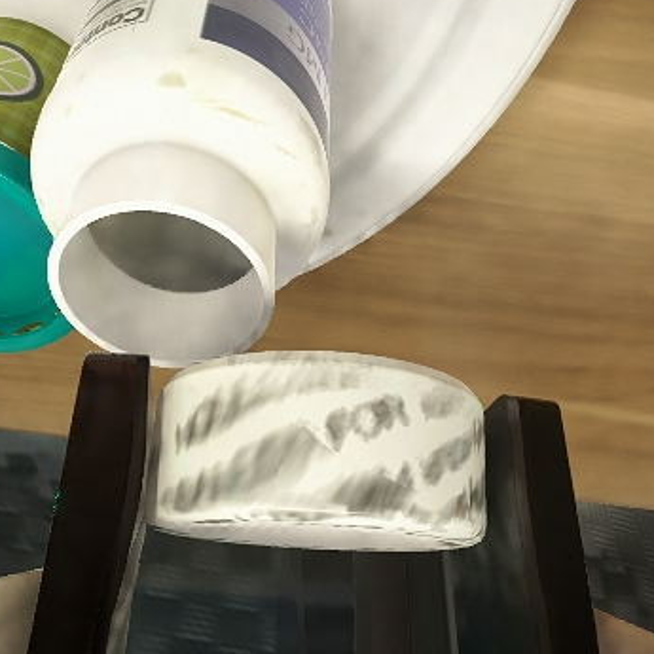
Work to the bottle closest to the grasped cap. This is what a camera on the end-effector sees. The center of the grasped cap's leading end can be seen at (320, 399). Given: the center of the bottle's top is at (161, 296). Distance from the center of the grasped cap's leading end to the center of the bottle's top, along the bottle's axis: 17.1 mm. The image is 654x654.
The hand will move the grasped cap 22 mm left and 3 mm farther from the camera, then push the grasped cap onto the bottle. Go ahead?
No. Tilt the grasped cap's back end 22 degrees closer to the camera, pivoting on its leading end. Then make that move, and guide it straight on.
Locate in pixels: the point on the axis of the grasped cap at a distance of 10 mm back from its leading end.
(316, 479)
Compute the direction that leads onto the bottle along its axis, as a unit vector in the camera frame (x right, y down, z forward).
[0.05, -0.81, 0.58]
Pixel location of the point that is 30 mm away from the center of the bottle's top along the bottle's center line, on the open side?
(124, 482)
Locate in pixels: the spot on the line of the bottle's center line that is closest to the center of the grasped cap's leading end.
(142, 393)
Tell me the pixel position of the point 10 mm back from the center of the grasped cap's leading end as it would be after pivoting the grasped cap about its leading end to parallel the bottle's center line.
(319, 468)
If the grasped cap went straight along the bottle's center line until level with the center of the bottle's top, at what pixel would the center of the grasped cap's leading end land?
(322, 300)
